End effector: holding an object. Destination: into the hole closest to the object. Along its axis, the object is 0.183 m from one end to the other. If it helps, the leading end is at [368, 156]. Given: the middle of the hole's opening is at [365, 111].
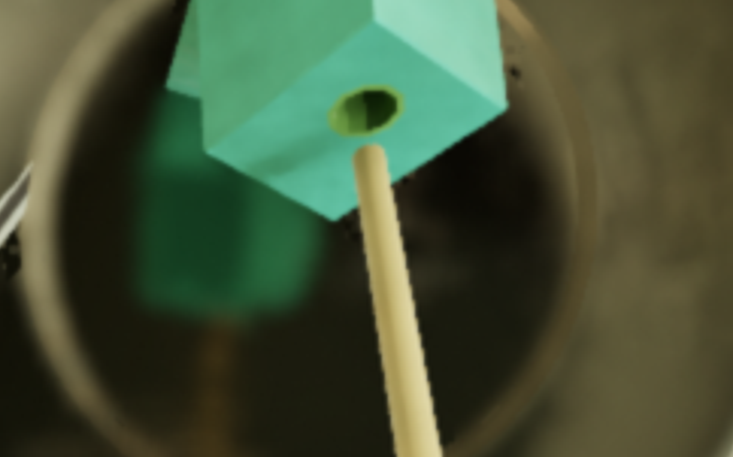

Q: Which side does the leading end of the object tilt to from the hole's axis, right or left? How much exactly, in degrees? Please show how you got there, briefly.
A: Leading end at [368, 156]
30 mm back along its center line: [397, 332]
If it were straight, that would be at [384, 357]
The difference has a component of 15.0 px right
At about 8.39 px/mm, that's 15.0 / 8.39 = 1.8 mm
Its rear end leans asin(1.8 / 30) = 3° that way, so its leading end points left
So: Left, 3 deg
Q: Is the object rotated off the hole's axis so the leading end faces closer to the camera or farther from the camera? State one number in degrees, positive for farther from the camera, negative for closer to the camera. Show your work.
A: If it were straight, the object would be seen about 53° from end-on
It's seen about 44° from end-on
Its rear end leans 53 - 44 = 9° closer to the camera, so its leading end points farther from the camera
So: 9
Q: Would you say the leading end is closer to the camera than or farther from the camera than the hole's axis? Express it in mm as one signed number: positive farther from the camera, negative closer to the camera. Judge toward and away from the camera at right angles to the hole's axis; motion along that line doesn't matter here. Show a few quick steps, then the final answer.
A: Leading end at [368, 156], hole at [365, 111]
Gap along the axis ≈ 7.3 mm
Pushed straight in, it lands at [364, 110]
Its miss has a component of 1.2 px closer to the camera
Scale that way ≈ 4.97 px/mm
Offset = 1.2 / 4.97 = 0.2 mm
So: -0.2
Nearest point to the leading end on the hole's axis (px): [369, 157]
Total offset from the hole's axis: 0.3 mm
